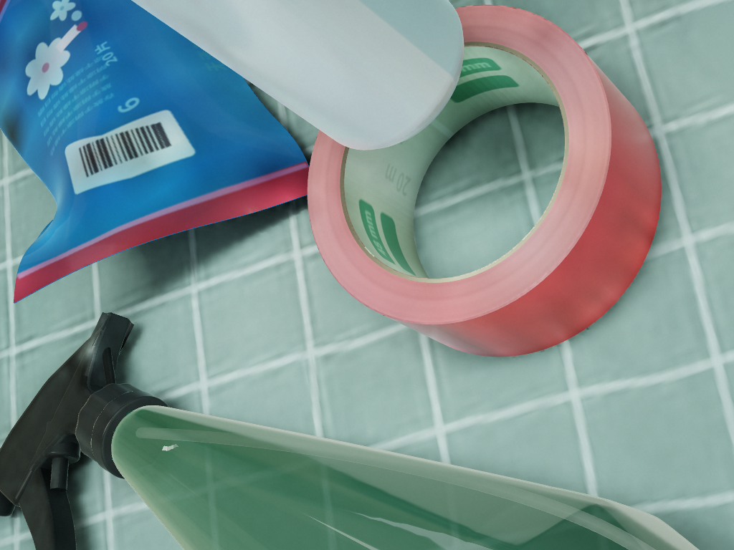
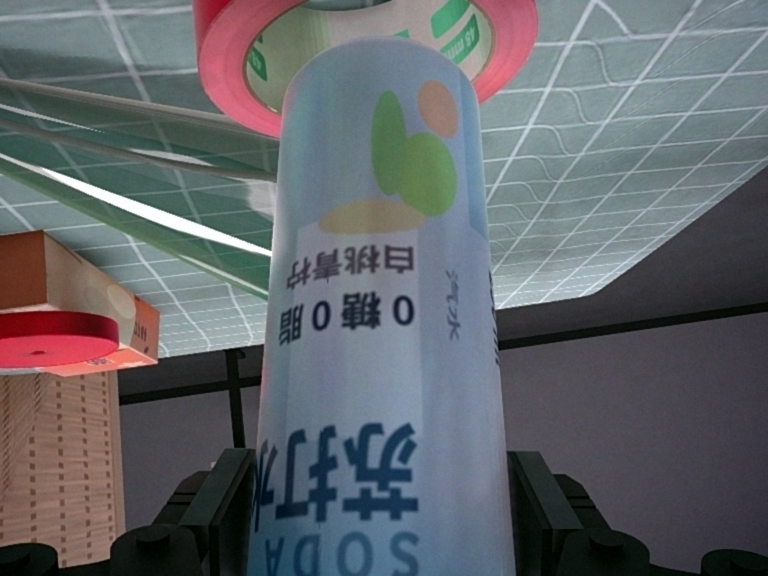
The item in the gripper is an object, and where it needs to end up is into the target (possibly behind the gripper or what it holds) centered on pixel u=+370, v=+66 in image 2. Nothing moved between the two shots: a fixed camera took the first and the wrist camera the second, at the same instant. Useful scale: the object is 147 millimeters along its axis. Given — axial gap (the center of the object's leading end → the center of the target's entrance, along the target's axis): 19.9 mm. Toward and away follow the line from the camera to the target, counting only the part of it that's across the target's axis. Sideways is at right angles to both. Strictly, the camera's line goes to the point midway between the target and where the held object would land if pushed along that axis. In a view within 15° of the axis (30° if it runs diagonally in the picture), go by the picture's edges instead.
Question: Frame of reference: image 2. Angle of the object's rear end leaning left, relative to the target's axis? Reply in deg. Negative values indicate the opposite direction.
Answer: 7
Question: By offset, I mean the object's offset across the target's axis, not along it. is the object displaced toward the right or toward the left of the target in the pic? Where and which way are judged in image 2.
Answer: toward the right
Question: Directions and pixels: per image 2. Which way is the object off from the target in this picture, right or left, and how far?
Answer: Right, 1.7 mm
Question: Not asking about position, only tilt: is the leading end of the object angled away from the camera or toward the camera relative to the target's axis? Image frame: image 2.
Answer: Away
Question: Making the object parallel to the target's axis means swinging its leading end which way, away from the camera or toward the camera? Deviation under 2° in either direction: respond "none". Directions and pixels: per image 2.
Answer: Toward
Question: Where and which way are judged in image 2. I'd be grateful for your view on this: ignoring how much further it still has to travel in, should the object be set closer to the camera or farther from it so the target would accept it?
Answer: farther
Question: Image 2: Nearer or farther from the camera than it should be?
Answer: nearer
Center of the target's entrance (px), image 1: (449, 159)
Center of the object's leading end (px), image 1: (405, 82)
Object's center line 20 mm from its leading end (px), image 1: (361, 48)
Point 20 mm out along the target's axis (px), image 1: (418, 136)
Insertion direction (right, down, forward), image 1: [0.50, 0.26, 0.83]
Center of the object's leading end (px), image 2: (380, 93)
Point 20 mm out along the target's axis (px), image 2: (380, 126)
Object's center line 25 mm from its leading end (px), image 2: (380, 169)
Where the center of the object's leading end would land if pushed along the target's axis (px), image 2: (370, 29)
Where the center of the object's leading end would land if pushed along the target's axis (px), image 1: (436, 107)
